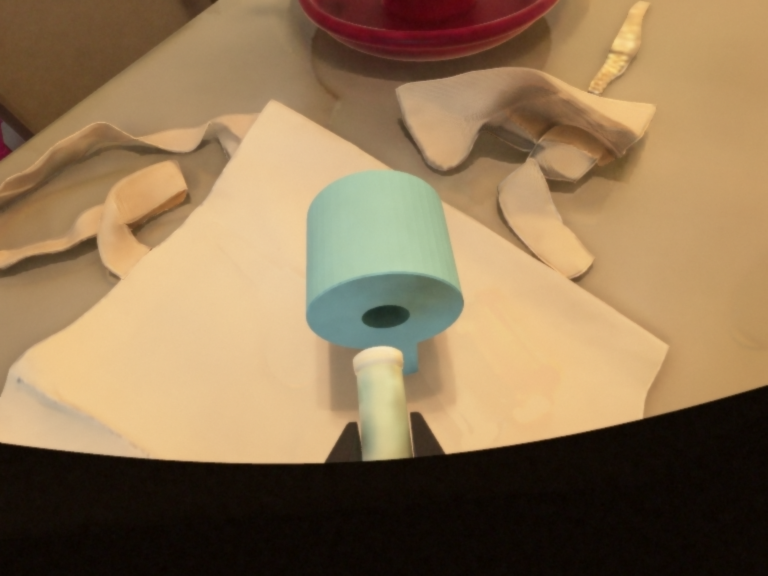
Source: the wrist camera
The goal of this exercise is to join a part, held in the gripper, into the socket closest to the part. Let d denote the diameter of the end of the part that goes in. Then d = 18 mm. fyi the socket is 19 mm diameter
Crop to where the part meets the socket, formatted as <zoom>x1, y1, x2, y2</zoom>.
<zoom>240, 290, 500, 550</zoom>
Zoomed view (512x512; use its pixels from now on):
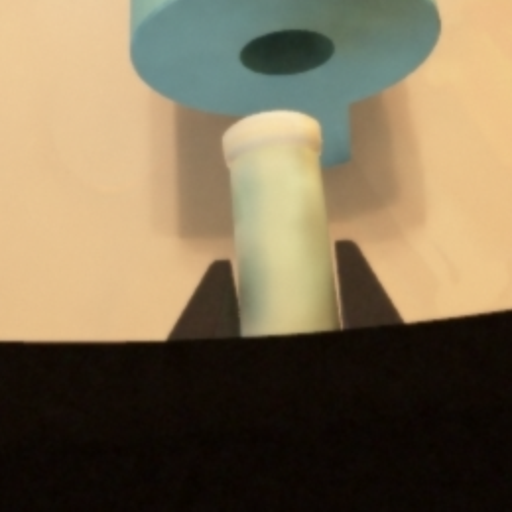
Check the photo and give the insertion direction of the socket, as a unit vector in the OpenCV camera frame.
[-0.09, -0.84, 0.53]
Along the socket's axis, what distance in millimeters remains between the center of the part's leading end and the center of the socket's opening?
16.6 mm
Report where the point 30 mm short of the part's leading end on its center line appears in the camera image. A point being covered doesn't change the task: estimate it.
(287, 296)
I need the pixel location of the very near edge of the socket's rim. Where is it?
(285, 29)
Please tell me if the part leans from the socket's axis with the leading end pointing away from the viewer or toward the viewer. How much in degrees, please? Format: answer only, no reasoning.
away, 0.6°
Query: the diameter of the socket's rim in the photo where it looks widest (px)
95 px
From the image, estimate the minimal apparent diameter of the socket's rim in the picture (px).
45 px
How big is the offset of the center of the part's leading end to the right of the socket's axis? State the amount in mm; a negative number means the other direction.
-4.5
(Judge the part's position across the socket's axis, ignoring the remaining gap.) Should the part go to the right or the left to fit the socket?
It should go to the right.
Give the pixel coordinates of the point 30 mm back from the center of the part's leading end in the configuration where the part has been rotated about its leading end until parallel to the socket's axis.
(286, 297)
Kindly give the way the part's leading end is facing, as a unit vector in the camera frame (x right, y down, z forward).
[-0.10, -0.84, 0.54]
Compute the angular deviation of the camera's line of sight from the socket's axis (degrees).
62.1°
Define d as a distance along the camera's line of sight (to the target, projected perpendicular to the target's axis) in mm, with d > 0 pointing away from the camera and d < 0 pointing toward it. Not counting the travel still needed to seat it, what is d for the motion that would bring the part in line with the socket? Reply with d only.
2.1
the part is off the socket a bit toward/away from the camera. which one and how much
toward, 2.1 mm
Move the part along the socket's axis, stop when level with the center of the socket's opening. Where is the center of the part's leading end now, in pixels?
(263, 50)
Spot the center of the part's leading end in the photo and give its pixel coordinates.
(270, 129)
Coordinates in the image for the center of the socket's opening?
(287, 53)
